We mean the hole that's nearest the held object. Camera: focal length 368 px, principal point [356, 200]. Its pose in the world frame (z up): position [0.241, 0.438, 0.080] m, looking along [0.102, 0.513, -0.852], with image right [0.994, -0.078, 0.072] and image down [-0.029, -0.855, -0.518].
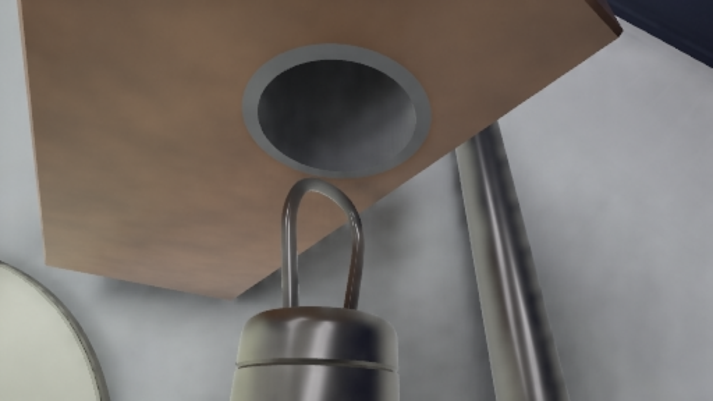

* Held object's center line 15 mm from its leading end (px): [321, 307]

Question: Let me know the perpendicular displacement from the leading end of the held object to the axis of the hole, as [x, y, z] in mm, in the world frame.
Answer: [0.6, -0.1, 8.4]

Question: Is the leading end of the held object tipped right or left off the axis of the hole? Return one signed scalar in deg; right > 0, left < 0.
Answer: -0.6

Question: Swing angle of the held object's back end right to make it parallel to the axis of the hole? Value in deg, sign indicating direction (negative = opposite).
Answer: -0.6
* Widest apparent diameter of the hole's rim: 158 px
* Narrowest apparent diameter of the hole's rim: 111 px

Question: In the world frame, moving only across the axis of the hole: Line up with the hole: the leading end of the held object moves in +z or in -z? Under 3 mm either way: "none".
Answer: +z

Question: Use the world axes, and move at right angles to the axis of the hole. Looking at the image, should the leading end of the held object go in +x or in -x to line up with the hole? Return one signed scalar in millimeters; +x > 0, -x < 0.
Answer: 0.6

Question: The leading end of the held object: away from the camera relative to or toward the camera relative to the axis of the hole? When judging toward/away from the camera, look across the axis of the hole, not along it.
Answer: Away

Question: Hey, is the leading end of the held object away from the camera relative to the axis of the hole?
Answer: Yes
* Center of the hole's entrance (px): [337, 125]
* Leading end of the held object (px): [329, 184]

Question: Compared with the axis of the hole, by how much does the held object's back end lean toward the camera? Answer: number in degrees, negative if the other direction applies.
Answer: -1.2
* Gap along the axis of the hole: 2.1 mm
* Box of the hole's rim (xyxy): [258, 59, 415, 171]

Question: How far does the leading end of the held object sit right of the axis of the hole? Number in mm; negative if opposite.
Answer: -0.3

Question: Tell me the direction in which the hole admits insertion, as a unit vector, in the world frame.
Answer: [0.10, 0.99, 0.00]
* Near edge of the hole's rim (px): [342, 60]
